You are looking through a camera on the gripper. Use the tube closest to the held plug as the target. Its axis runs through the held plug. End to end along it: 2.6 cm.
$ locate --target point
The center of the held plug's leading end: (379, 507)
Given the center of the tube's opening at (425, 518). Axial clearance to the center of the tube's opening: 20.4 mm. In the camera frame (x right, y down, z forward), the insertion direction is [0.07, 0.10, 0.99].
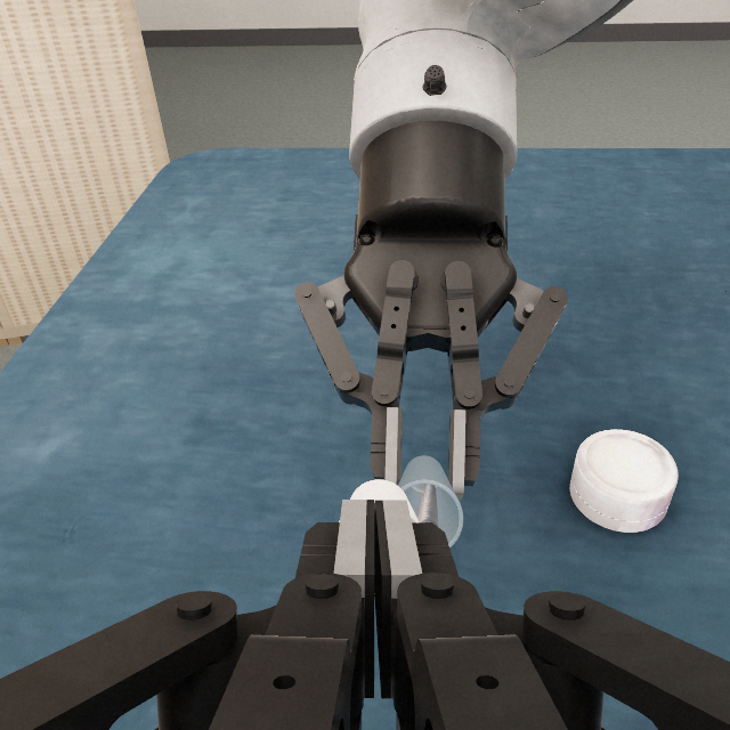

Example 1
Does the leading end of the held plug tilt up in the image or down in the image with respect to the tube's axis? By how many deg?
Hard to tell from this view: probably between 38° up and 1° down. A closer look or another angle would help.

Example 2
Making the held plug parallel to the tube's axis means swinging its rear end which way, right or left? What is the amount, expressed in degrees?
Can't tell exactly from this view: somewhere between 27° left and 11° right. I'd look again from closer, or from another side.

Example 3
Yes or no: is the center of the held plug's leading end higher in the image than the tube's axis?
yes

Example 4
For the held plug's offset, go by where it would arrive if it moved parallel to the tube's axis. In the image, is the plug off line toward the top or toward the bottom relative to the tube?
Toward the top

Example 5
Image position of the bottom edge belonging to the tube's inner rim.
(425, 552)

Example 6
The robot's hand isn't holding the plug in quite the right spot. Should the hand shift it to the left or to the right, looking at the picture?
It should shift it to the right.

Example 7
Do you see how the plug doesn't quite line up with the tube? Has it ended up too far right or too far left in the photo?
It's ended up too far left.

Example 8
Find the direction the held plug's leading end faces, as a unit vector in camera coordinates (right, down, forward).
[0.02, -0.16, 0.99]

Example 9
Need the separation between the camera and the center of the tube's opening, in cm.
20.5 cm
